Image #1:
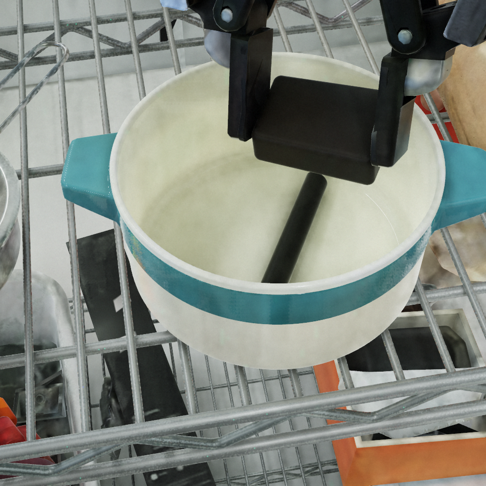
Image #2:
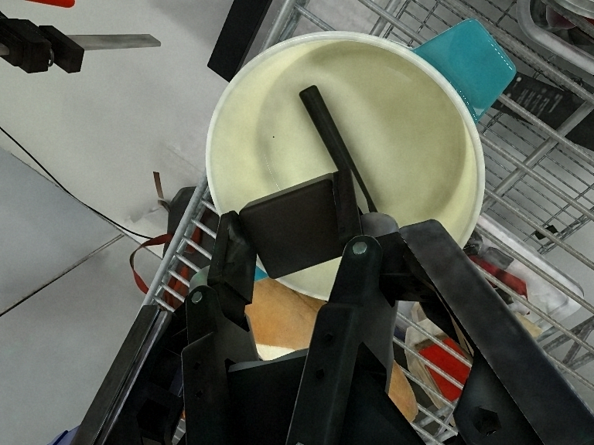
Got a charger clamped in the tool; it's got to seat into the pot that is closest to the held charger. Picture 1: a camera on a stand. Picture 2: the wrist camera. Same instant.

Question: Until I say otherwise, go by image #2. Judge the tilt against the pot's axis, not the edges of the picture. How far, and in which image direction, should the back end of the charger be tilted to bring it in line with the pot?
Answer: 3° to the left
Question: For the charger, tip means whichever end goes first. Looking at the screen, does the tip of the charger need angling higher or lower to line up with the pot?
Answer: Higher
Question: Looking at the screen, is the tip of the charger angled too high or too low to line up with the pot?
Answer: Too low
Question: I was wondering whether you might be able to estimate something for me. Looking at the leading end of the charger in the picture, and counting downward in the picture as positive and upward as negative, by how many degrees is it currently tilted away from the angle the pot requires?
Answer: +5°
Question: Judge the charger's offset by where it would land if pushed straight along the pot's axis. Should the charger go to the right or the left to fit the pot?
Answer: It should go to the right.
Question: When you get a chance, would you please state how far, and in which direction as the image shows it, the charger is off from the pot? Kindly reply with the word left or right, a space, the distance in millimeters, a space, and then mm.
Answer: left 9.3 mm
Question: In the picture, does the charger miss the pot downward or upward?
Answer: It misses downward in the picture.
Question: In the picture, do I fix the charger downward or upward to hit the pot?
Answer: Fix it upward in the picture.
